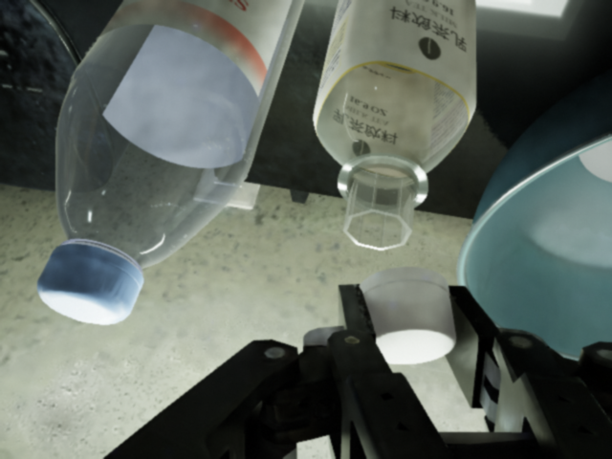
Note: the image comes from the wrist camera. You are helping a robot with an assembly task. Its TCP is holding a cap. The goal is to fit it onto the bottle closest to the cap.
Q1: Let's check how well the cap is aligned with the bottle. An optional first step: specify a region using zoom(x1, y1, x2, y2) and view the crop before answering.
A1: zoom(280, 130, 500, 350)
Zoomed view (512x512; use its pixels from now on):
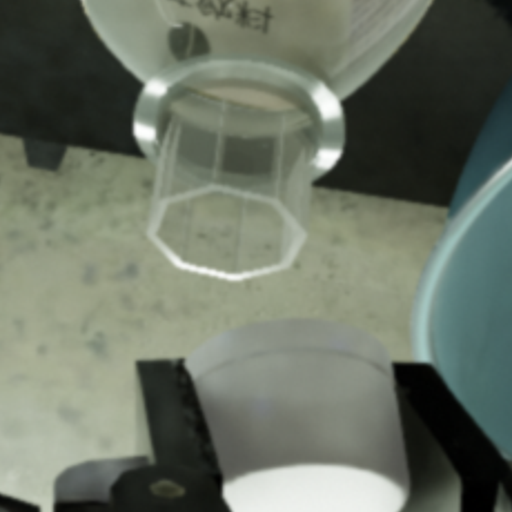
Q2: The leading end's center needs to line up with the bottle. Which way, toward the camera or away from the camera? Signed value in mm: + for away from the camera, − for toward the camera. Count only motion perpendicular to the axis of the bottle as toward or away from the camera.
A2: -3.3
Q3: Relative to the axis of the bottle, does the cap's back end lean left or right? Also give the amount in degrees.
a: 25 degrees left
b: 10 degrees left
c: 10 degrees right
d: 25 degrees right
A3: c
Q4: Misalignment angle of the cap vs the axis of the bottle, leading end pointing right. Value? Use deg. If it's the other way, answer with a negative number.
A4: -10
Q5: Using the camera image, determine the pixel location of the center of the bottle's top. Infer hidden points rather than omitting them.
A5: (225, 234)
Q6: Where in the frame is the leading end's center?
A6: (283, 373)
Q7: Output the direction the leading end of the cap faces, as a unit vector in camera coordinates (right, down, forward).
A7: [0.01, -0.80, 0.60]
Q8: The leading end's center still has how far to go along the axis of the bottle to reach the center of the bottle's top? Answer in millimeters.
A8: 20.2 mm
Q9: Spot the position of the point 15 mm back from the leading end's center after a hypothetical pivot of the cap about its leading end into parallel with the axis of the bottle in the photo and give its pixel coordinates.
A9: (276, 472)
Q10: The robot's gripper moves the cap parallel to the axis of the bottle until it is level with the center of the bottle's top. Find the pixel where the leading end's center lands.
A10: (293, 254)
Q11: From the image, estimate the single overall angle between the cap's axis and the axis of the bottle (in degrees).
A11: 10 degrees
